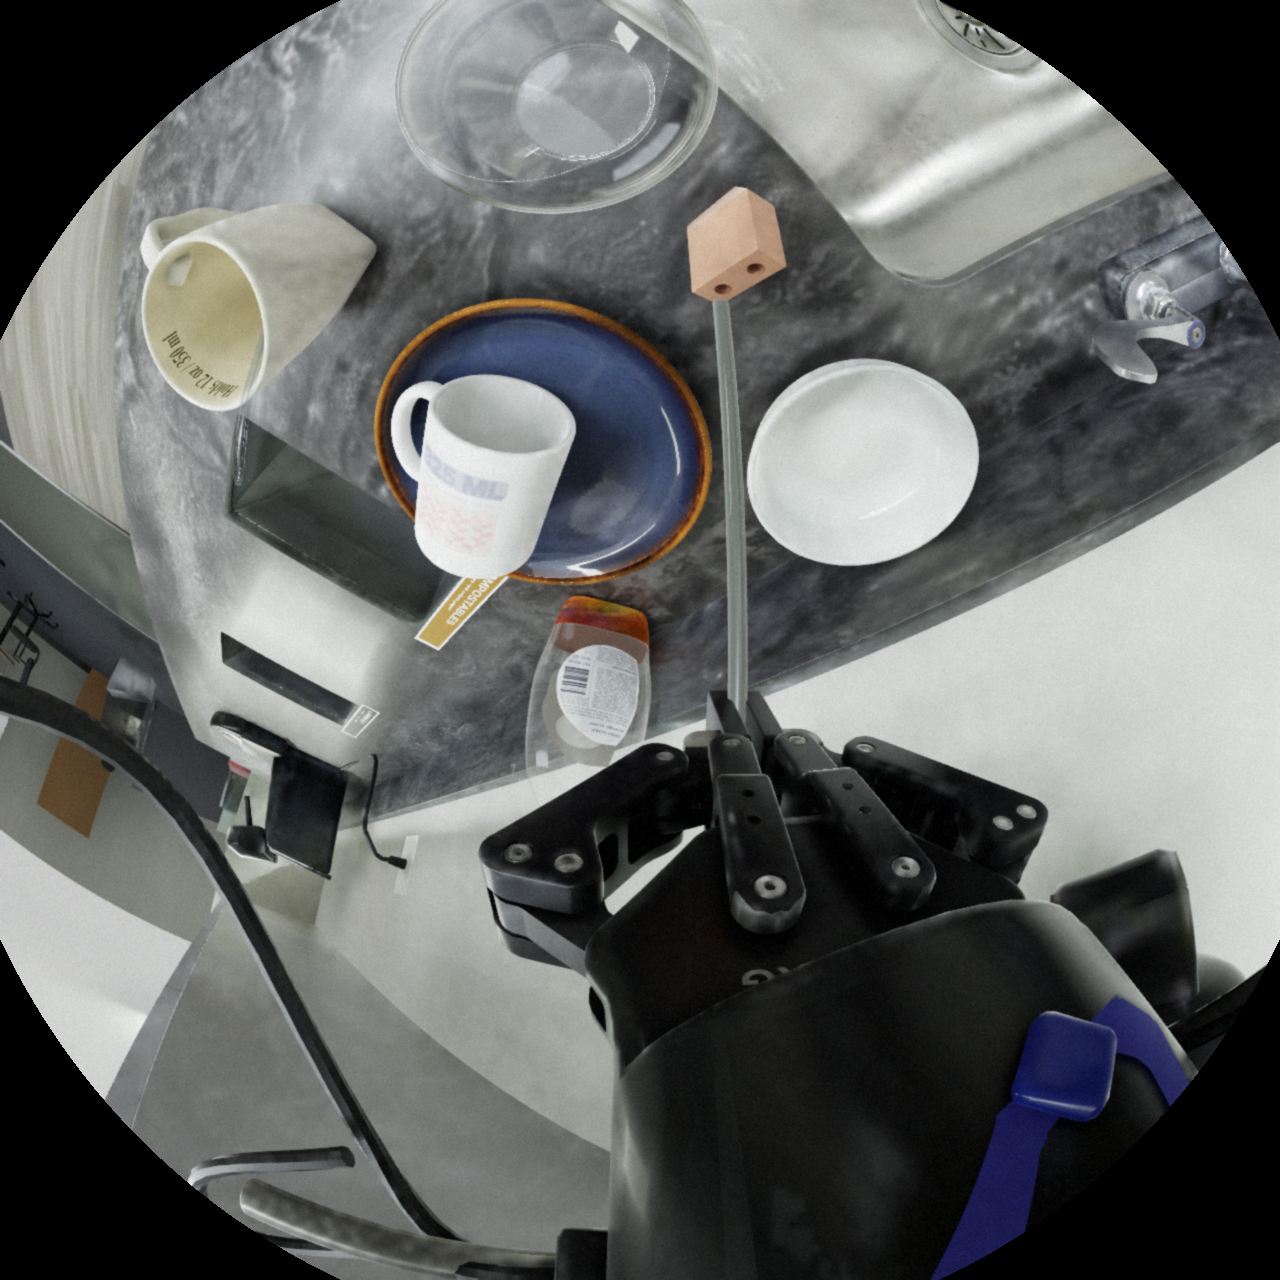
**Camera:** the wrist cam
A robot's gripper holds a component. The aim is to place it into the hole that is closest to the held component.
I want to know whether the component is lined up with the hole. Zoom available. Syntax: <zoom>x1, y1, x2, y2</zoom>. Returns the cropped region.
<zoom>670, 250, 770, 350</zoom>
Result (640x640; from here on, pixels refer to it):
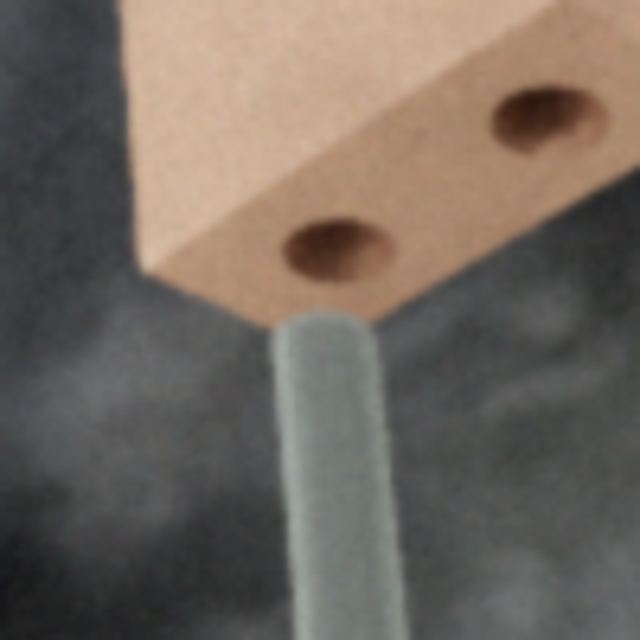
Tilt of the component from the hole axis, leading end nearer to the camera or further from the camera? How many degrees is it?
Further, 5°
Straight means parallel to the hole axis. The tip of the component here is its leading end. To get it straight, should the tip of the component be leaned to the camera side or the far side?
Lean it 5° to the camera side.
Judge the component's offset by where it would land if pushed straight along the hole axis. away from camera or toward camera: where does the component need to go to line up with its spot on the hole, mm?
toward camera, 6 mm
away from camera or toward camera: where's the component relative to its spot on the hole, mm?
away from camera, 6 mm
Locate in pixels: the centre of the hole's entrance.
(340, 252)
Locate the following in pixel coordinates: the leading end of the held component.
(323, 342)
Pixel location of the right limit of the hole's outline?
(398, 249)
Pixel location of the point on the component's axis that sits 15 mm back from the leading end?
(340, 514)
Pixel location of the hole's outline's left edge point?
(282, 255)
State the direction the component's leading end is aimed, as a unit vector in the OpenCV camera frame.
[0.00, -1.00, 0.02]
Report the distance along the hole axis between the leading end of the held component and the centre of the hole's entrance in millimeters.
3 mm
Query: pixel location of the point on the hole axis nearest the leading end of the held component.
(344, 289)
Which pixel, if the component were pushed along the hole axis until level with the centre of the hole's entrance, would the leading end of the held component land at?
(320, 305)
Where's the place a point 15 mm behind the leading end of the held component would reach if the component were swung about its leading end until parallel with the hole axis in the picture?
(340, 525)
